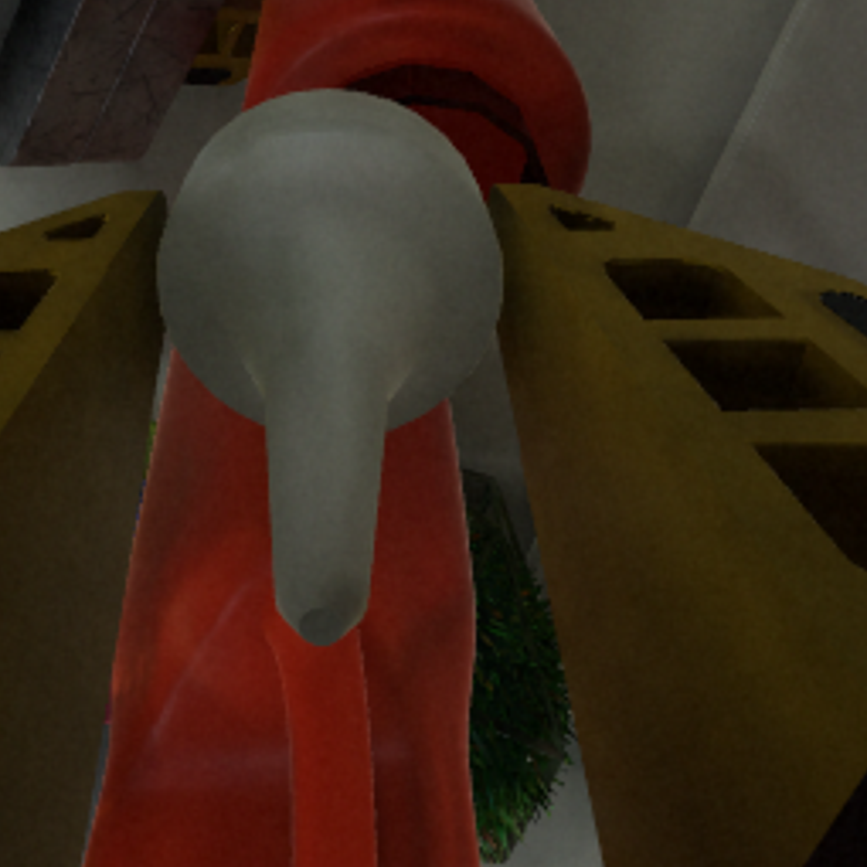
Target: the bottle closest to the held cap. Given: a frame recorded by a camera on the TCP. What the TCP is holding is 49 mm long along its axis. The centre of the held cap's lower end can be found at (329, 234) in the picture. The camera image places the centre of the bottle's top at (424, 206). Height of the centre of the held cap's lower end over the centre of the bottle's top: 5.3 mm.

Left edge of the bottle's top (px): (298, 217)
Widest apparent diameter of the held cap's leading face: 310 px
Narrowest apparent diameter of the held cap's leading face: 286 px
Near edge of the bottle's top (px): (416, 96)
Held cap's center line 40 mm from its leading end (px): (323, 500)
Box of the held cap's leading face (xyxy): [175, 85, 486, 373]
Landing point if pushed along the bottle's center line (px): (329, 207)
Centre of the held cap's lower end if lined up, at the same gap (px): (429, 233)
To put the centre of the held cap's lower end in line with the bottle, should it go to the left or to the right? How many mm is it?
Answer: Right, 12.8 mm
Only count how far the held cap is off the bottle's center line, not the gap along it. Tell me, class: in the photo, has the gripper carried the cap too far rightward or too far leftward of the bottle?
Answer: It has carried it too far leftward.
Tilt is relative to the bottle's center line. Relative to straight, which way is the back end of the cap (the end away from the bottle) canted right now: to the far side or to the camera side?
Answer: Camera side
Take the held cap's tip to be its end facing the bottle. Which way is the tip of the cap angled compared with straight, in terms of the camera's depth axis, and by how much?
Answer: Away from the camera, 11°
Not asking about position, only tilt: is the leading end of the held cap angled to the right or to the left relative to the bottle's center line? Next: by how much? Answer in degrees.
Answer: 0 degrees
